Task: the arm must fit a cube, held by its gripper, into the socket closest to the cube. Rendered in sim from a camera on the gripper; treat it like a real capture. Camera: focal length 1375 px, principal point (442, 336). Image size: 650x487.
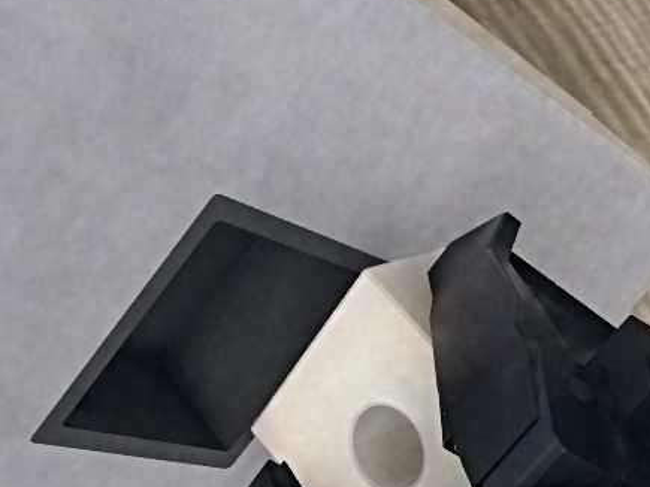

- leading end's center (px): (378, 325)
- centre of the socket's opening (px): (223, 346)
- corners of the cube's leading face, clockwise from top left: (360, 262), (503, 225), (392, 375), (247, 429)
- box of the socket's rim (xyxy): [60, 218, 368, 451]
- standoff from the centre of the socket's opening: 11.7 mm
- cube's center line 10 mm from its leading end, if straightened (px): (427, 378)
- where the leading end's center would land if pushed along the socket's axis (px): (324, 267)
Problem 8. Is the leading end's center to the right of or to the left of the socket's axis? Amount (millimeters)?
right, 16.0 mm
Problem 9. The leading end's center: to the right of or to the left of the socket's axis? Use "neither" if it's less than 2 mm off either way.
right
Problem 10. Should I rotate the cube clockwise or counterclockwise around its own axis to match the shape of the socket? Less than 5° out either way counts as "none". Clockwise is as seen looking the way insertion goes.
clockwise
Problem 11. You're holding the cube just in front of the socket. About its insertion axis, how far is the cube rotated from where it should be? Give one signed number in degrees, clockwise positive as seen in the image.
-20°
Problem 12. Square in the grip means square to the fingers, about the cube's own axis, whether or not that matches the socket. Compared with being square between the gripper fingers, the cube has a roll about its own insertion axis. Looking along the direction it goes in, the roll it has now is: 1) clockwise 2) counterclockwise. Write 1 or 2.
2
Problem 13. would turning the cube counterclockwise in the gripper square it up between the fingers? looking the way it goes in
no
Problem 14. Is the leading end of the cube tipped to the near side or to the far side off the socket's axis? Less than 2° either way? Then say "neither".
near side
